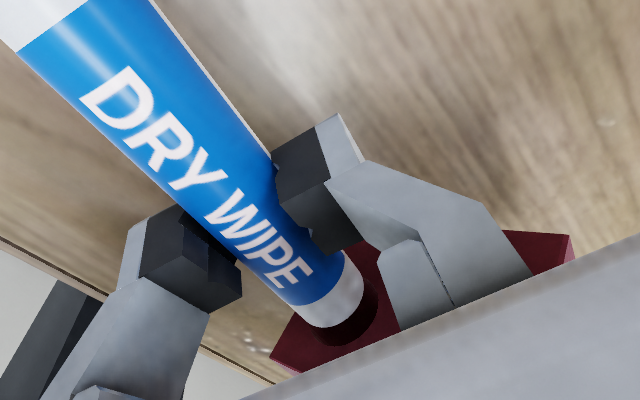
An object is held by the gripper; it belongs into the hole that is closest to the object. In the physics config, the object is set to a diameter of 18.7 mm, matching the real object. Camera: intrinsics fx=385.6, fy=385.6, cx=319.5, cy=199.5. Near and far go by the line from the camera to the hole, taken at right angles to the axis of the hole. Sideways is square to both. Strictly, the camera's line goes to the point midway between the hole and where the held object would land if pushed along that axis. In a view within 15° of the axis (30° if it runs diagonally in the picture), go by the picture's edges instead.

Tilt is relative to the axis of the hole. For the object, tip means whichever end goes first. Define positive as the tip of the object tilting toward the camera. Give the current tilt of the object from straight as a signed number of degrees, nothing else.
-4

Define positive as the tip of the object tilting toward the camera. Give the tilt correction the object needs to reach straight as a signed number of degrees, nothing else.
4
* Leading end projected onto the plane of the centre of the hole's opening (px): (343,307)
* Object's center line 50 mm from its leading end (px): (207,157)
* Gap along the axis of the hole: 6.6 mm

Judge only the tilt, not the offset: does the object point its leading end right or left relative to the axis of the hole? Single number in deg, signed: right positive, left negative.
0

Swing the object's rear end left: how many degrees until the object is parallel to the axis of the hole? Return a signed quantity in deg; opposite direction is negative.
0
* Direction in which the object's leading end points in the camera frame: [0.46, 0.64, 0.61]
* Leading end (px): (331,294)
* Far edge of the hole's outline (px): (323,288)
